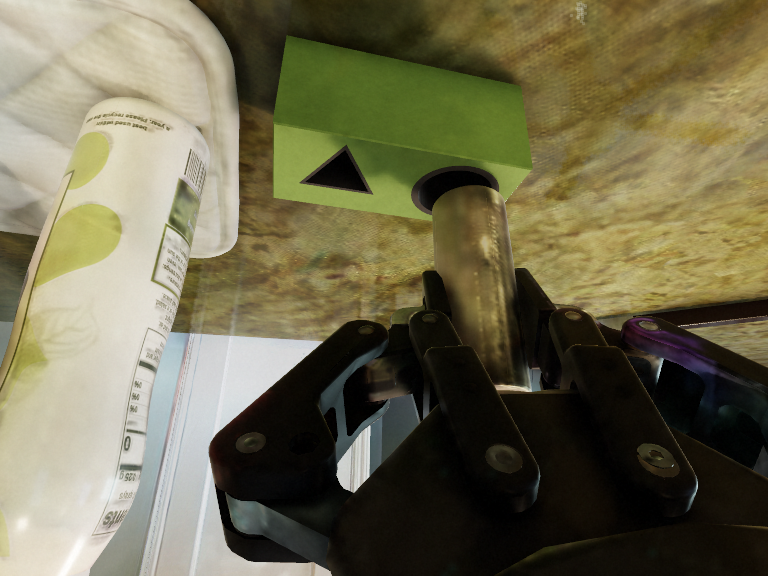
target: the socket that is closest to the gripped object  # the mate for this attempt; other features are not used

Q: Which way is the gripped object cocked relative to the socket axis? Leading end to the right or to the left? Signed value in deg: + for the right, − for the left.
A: -1.2
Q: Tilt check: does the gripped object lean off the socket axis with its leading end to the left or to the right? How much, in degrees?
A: 1.2° left
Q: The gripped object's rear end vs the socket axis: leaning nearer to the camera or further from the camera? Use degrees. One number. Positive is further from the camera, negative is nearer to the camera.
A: -3.9
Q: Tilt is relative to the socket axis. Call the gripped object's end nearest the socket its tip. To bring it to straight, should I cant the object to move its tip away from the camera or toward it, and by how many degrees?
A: Tip toward the camera, 3.9°
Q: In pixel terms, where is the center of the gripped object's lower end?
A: [467, 208]
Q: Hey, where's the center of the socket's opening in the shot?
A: [454, 194]
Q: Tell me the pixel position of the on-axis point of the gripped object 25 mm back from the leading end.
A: [472, 259]
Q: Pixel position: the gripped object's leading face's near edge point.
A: [466, 184]
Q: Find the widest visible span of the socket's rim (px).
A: 74
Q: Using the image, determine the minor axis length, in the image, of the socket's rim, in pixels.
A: 43
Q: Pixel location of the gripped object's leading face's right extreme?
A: [504, 204]
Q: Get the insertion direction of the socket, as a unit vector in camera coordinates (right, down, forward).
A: [0.02, -0.91, 0.41]
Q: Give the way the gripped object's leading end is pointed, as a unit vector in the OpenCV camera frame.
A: [0.01, -0.88, 0.47]
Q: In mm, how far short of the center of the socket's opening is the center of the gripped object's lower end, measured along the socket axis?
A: 8 mm
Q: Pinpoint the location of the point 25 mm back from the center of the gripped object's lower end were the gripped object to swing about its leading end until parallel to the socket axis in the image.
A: [471, 261]
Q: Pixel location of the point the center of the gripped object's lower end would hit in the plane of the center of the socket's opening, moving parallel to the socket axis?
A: [466, 192]
